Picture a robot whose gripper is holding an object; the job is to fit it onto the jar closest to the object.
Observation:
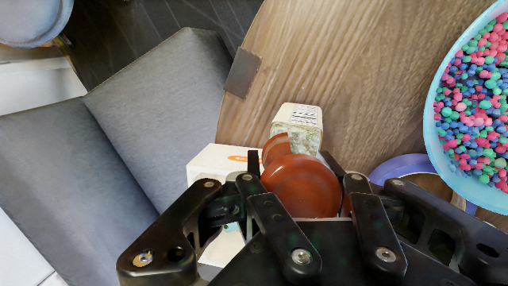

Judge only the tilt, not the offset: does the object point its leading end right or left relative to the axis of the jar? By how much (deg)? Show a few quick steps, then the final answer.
Leading end at (295, 191)
10 mm back along its center line: (299, 199)
If it were straight, that would be at (294, 201)
The difference has a component of 4.7 px right
At about 1.93 px/mm, that's 4.7 / 1.93 = 2.4 mm
Its tail end leans asin(2.4 / 10) = 14° that way, so its leading end points left
Final answer: 14° left

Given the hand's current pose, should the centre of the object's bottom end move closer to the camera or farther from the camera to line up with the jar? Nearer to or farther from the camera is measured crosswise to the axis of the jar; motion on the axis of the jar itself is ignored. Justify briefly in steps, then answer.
Leading end at (295, 191), jar at (288, 165)
Gap along the axis ≈ 36.3 mm
Pushed straight on, it lands at (299, 162)
Its miss has a component of 4.7 px closer to the camera
Scale that way ≈ 1.27 px/mm
Offset = 4.7 / 1.27 = 3.7 mm
Final answer: farther

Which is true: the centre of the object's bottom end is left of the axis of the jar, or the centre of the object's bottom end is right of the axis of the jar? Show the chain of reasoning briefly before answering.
Leading end at (295, 191), jar at (288, 165)
Gap along the axis ≈ 36.3 mm
Pushed straight on, it lands at (299, 162)
Its miss has a component of 10.5 px right
Scale that way ≈ 1.45 px/mm
Offset = 10.5 / 1.45 = 7.2 mm
Final answer: right

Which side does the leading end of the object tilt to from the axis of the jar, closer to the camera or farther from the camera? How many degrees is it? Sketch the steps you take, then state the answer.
Leading end at (295, 191)
10 mm back along its center line: (299, 199)
If it were straight, that would be at (294, 201)
The difference has a component of 2.8 px closer to the camera
At about 1.58 px/mm, that's 2.8 / 1.58 = 1.8 mm
Its tail end leans asin(1.8 / 10) = 10° that way, so its leading end points farther from the camera
Final answer: 10° farther

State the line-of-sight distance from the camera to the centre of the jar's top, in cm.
17.9 cm

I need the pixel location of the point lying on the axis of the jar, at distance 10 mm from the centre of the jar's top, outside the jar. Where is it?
(287, 172)

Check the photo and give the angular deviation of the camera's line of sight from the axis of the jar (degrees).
28

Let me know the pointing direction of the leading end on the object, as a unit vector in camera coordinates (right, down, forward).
[-0.04, -0.24, 0.97]
